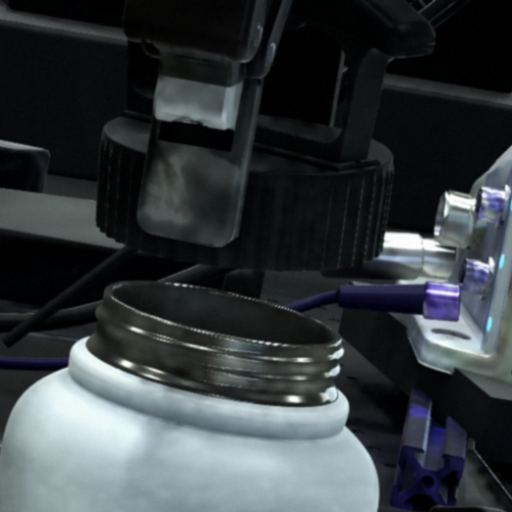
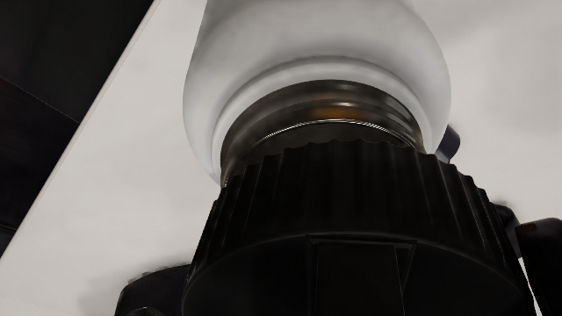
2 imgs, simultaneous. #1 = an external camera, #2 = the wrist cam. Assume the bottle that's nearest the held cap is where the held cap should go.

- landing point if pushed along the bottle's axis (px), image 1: (223, 308)
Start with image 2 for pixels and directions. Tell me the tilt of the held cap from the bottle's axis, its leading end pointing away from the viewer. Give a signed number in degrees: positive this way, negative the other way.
3
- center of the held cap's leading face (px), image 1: (239, 236)
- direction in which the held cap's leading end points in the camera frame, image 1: [-0.09, 0.97, 0.24]
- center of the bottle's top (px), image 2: (325, 200)
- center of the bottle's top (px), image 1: (224, 312)
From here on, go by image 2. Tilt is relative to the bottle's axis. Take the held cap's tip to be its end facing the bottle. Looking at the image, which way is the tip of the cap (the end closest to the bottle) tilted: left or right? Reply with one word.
right
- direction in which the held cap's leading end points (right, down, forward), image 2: [0.10, -0.65, 0.75]
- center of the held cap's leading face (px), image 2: (346, 247)
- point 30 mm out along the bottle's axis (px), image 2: (338, 300)
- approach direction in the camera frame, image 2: [-0.02, -0.68, 0.73]
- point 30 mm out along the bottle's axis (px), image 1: (250, 189)
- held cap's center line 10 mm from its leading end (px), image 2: (347, 283)
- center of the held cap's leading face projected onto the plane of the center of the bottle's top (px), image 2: (337, 192)
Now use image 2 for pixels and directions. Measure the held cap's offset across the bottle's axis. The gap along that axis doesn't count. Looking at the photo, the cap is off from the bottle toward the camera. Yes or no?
Yes
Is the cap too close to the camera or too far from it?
Too close
